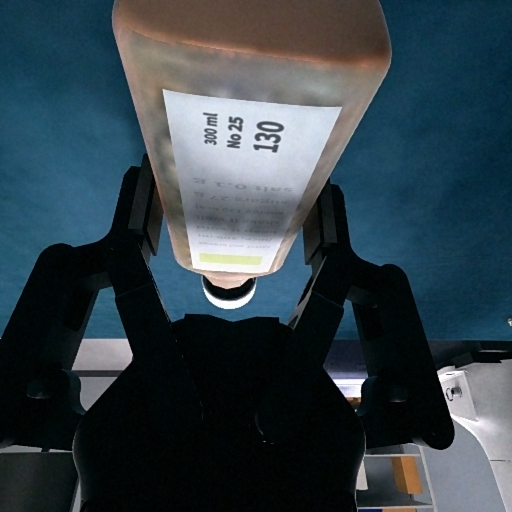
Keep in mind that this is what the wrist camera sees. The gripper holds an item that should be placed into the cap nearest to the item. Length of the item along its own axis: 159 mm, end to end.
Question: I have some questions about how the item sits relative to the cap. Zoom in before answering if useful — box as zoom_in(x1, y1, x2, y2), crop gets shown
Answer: zoom_in(120, 30, 430, 340)
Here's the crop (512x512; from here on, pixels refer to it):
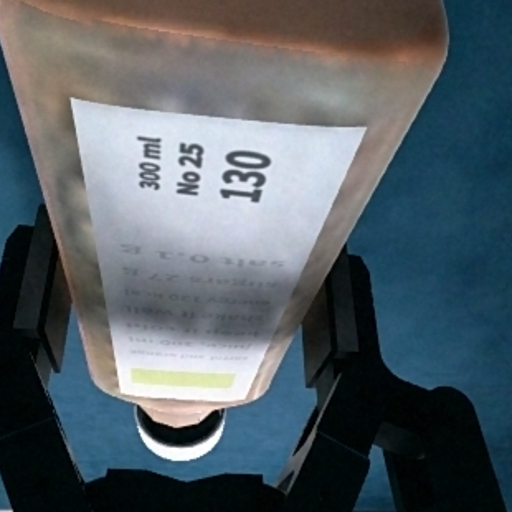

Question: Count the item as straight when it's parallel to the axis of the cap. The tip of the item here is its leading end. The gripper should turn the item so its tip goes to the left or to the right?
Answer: So the tip goes to the right.

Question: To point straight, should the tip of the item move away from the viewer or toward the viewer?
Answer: toward

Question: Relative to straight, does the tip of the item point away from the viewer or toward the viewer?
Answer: away

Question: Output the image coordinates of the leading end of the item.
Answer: [178, 386]

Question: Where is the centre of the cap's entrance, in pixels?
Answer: [180, 406]

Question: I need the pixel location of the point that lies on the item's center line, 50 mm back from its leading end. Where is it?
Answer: [185, 329]

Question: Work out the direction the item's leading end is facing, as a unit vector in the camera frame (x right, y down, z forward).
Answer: [-0.13, 0.40, 0.91]

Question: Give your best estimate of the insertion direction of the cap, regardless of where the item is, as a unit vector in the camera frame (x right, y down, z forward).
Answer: [-0.04, 0.53, 0.85]

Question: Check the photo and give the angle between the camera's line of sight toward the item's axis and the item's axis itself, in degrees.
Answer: 22°

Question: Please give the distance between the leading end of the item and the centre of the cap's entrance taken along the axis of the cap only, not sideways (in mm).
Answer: 20.9 mm

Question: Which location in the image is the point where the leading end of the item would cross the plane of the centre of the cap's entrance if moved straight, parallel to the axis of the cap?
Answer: [179, 409]

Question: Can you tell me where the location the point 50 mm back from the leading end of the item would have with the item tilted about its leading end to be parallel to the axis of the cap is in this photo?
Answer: [173, 310]

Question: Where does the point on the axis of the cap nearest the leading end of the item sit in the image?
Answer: [179, 382]

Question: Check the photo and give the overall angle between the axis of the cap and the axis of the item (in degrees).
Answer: 9°
